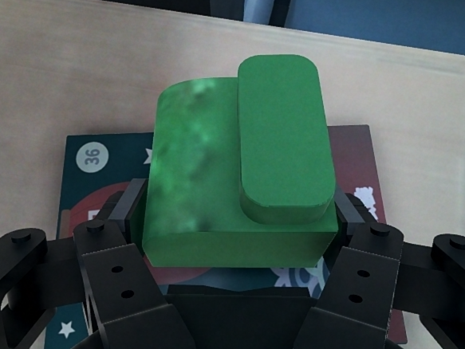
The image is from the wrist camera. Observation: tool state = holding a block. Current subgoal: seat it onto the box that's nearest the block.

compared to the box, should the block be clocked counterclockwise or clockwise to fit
counterclockwise

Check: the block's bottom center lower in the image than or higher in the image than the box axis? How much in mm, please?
Higher, 12.6 mm

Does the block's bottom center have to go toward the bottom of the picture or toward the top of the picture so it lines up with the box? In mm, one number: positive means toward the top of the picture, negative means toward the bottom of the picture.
-12.6

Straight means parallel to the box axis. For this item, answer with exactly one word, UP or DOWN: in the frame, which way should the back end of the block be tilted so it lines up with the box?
DOWN

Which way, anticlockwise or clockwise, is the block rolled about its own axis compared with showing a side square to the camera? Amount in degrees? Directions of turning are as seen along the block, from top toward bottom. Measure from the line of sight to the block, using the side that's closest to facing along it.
Anticlockwise, 2°
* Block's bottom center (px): [232, 194]
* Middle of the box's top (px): [219, 228]
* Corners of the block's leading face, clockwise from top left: [164, 134], [299, 133], [315, 268], [151, 267]
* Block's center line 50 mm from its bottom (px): [233, 124]
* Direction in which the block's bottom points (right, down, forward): [0.04, 0.52, 0.85]

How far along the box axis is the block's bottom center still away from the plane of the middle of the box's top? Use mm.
Hard to tell when looking along the axis: roughly 0 to 17 mm. A side view would settle it.
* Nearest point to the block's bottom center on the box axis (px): [218, 224]
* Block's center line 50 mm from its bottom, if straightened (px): [233, 153]
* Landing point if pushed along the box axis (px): [231, 200]
